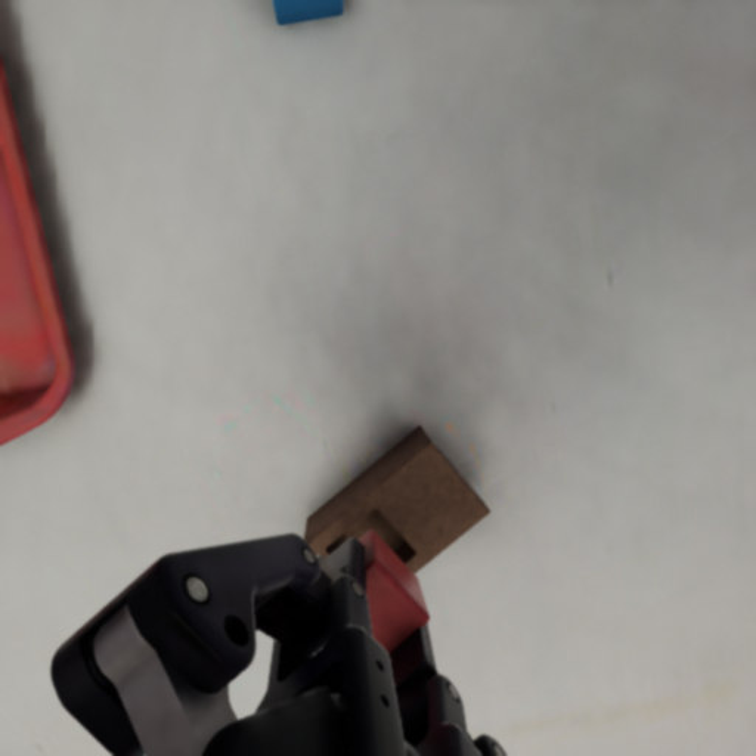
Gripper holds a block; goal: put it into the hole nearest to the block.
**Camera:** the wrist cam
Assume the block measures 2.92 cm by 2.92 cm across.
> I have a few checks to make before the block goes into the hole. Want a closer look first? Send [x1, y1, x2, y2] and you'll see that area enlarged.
[240, 400, 490, 650]
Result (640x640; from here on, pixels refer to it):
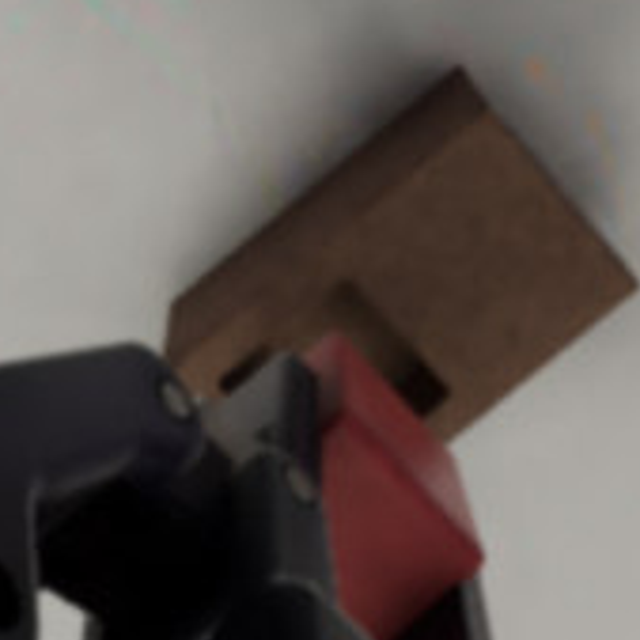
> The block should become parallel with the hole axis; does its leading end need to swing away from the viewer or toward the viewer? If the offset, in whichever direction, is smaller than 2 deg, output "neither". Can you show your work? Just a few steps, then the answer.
If it were straight, the block would be seen about 32° from end-on
It's seen about 26° from end-on
Its back end leans 32 - 26 = 6° toward the viewer, so its leading end points away from the viewer
So: Toward
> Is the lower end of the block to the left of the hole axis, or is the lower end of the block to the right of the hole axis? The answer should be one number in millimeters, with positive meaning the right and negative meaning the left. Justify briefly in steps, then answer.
Leading end at (327, 454), hole at (335, 388)
Gap along the axis ≈ 24.1 mm
Pushed straight in, it lands at (319, 376)
Its miss has a component of 14.1 px to the left
Scale that way ≈ 5.7 px/mm
Offset = 14.1 / 5.7 = 2.5 mm
So: -2.5
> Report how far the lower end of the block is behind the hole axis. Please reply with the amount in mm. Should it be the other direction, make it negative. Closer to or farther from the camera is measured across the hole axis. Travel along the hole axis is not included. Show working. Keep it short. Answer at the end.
Leading end at (327, 454), hole at (335, 388)
Gap along the axis ≈ 24.1 mm
Pushed straight in, it lands at (319, 376)
Its miss has a component of 14.4 px toward the viewer
Scale that way ≈ 5.29 px/mm
Offset = 14.4 / 5.29 = 2.7 mm
So: -2.7
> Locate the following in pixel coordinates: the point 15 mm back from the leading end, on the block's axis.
(332, 504)
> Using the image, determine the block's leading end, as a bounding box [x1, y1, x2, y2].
[195, 324, 458, 581]
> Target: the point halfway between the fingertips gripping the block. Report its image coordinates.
(331, 483)
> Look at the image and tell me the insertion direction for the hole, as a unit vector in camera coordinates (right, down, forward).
[-0.08, -0.15, 0.98]
